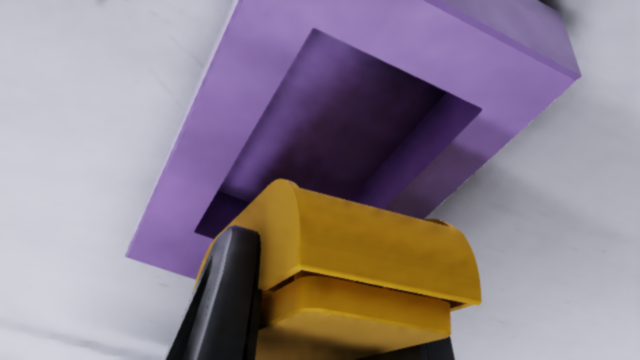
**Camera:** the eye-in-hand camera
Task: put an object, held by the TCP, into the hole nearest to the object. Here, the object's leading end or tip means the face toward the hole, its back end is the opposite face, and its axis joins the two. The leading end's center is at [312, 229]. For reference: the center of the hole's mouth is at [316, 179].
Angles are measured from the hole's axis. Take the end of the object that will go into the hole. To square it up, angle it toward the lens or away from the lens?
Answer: Away from the lens
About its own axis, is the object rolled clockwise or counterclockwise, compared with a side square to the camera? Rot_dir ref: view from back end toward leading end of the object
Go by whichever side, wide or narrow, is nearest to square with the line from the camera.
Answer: clockwise
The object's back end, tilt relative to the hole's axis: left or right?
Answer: right
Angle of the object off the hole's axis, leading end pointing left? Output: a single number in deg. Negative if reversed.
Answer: 3
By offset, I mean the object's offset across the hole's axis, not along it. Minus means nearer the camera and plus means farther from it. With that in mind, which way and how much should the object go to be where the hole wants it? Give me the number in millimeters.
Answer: -7.0 mm
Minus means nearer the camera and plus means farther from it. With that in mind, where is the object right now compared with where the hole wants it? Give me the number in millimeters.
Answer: +7.0 mm
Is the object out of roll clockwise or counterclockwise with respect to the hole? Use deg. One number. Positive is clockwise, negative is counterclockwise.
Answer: 1
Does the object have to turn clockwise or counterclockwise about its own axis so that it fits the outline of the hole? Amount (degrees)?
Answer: counterclockwise, 1°
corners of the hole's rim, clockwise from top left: [313, 27], [483, 109], [319, 275], [193, 232]
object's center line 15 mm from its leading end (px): [307, 301]
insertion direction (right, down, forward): [0.09, -0.74, 0.66]
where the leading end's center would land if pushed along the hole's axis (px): [316, 201]
